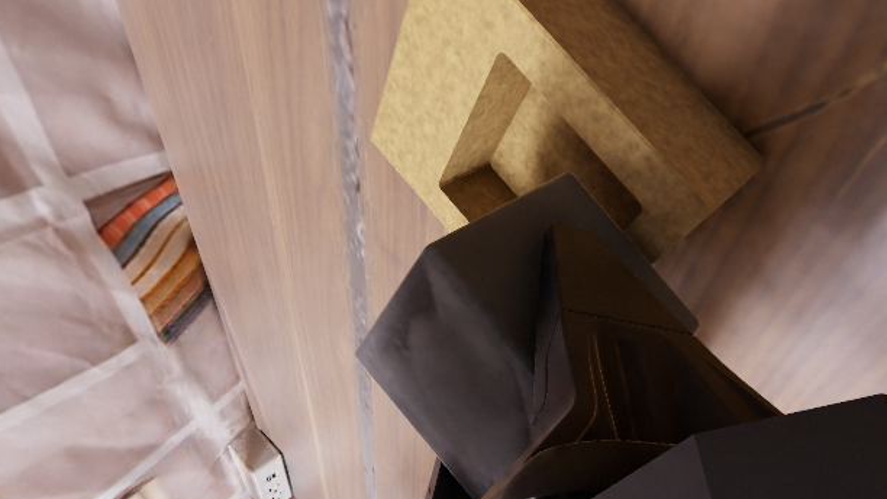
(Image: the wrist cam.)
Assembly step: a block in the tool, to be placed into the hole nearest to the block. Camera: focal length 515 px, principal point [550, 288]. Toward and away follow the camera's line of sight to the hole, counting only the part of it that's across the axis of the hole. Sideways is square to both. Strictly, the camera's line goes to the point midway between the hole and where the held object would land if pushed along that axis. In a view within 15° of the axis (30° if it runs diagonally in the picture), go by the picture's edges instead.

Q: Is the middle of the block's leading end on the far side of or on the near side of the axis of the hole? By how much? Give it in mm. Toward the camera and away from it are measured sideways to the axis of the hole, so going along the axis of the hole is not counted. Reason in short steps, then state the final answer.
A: Leading end at [579, 293], hole at [525, 195]
Gap along the axis ≈ 5.6 mm
Pushed straight in, it lands at [589, 285]
Its miss has a component of 4.8 px to the near side
Scale that way ≈ 2.33 px/mm
Offset = 4.8 / 2.33 = 2.1 mm
Answer: 2.1 mm to the near side
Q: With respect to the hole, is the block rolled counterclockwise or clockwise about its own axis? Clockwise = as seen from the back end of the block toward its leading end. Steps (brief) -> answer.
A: Across its leading end, its midline runs from [520, 224] to [637, 362]
Matched to the hole, that would run from [518, 227] to [640, 360]
So it's rolled about 3° clockwise
Answer: clockwise
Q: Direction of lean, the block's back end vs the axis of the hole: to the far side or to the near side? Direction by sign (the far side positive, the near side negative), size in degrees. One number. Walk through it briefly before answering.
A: If it were straight, the block would be seen about 47° from end-on
It's seen about 42° from end-on
Its back end leans 47 - 42 = 5° to the near side, so its leading end points to the far side
Answer: -5
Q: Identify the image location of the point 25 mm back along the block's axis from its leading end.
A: [530, 336]
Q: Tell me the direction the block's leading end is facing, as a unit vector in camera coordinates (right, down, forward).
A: [0.55, -0.44, 0.71]
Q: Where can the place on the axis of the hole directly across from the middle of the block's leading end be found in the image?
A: [513, 201]
